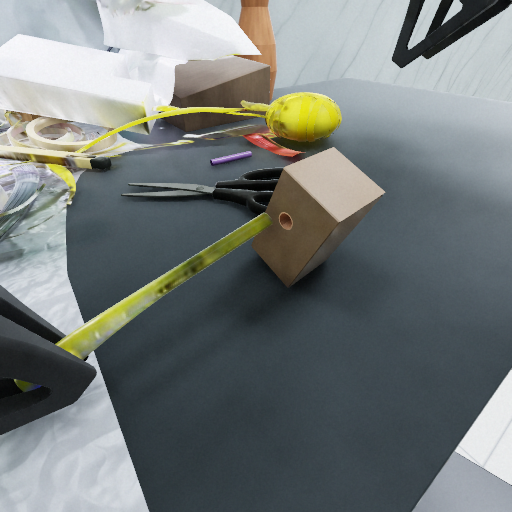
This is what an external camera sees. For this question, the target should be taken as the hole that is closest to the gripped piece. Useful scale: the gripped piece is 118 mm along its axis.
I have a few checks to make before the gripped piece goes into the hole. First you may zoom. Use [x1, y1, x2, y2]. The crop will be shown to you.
[210, 180, 320, 290]
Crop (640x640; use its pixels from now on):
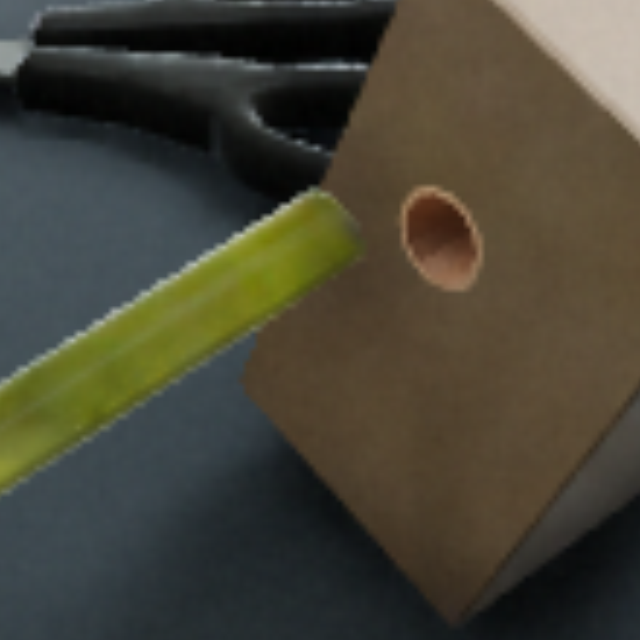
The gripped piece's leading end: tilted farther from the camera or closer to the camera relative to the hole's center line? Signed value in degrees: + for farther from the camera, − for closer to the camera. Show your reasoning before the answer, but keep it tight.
If it were straight, the gripped piece would be seen about 53° from end-on
It's seen about 59° from end-on
Its tail end leans 59 - 53 = 6° farther from the camera, so its leading end points closer to the camera
Answer: -6
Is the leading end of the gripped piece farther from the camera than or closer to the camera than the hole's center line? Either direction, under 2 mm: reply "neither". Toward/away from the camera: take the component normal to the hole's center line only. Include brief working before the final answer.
Leading end at (342, 220), hole at (440, 239)
Gap along the axis ≈ 6.3 mm
Pushed straight in, it lands at (392, 194)
Its miss has a component of 21.2 px farther from the camera
Scale that way ≈ 7.16 px/mm
Offset = 21.2 / 7.16 = 3.0 mm
Answer: Farther
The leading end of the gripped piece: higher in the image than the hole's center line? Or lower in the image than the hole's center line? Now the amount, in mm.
Higher, 5.5 mm
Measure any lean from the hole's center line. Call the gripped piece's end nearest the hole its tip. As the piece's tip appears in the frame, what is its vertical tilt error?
Tip tilted up
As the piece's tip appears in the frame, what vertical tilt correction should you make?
Tip tilted down
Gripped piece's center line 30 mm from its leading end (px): (75, 398)
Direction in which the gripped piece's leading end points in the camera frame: [0.73, -0.53, 0.42]
